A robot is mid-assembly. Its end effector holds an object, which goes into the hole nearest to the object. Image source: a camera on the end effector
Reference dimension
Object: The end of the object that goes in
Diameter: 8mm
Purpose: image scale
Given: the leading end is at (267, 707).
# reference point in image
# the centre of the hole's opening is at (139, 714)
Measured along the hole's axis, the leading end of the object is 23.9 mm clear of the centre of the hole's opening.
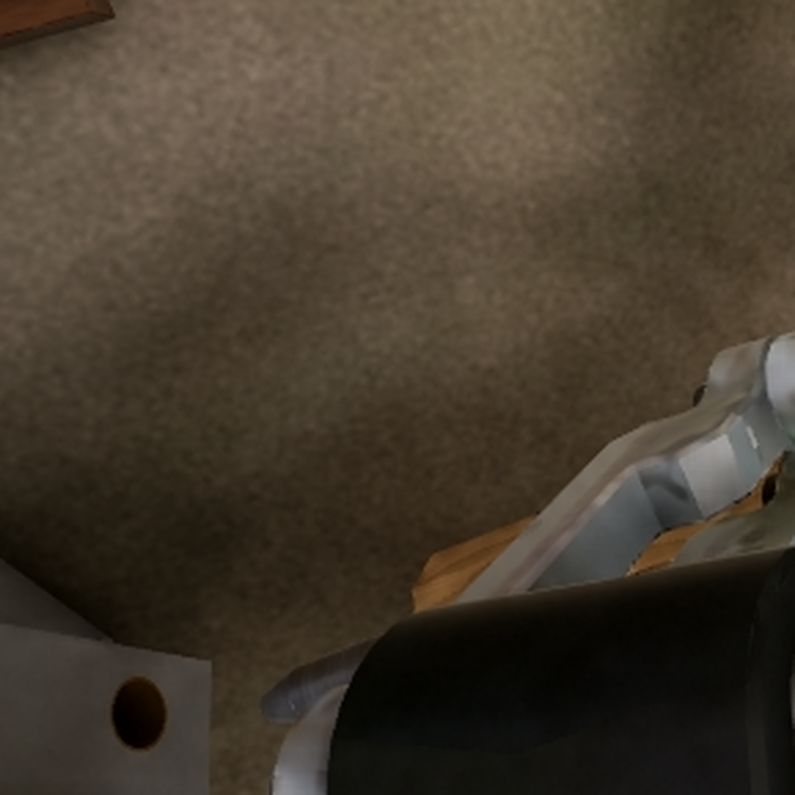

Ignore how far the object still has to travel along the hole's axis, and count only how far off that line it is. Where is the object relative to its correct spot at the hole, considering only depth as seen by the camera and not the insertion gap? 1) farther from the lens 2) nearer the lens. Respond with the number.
2
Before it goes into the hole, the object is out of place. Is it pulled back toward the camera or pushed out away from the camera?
Pulled back
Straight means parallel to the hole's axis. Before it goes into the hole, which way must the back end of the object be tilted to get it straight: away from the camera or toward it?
The back end must be tilted 3° toward the camera.
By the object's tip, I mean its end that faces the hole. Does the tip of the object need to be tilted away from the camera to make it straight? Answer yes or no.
yes
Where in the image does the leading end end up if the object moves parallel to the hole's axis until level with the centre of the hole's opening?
(129, 756)
